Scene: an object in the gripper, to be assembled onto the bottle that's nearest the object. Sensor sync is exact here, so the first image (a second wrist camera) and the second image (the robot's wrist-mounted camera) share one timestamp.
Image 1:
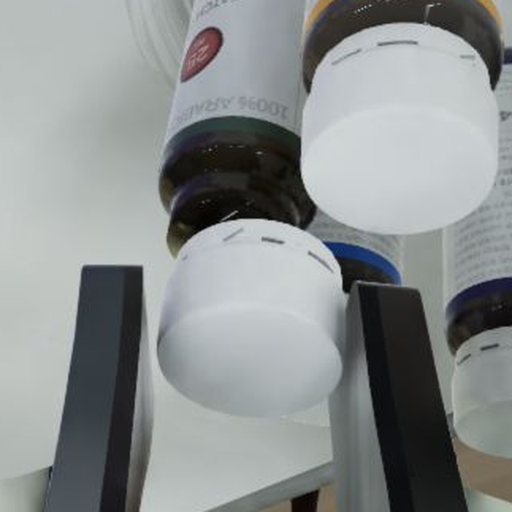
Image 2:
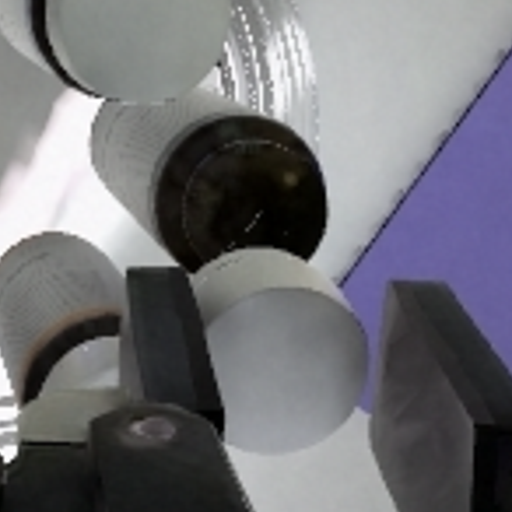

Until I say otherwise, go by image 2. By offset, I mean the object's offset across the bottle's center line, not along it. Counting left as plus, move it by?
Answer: -4.2 mm
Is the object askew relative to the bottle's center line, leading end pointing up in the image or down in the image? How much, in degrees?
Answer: 8° up
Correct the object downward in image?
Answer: No
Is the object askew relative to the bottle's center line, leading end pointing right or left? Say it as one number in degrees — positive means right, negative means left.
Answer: 1
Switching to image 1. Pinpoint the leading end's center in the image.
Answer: (257, 278)
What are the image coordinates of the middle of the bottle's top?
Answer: (230, 247)
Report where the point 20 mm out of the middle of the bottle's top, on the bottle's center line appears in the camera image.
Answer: (212, 371)
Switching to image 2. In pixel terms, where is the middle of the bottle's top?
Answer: (260, 215)
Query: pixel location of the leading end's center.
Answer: (252, 326)
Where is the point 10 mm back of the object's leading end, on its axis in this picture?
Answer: (272, 360)
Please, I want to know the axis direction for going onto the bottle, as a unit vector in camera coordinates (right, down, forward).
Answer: [-0.13, -0.17, 0.98]
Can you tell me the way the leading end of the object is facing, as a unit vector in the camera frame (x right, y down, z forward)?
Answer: [-0.11, -0.30, 0.95]
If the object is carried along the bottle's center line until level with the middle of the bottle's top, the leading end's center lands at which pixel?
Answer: (226, 301)
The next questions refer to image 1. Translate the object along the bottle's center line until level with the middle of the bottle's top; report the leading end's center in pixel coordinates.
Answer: (266, 200)
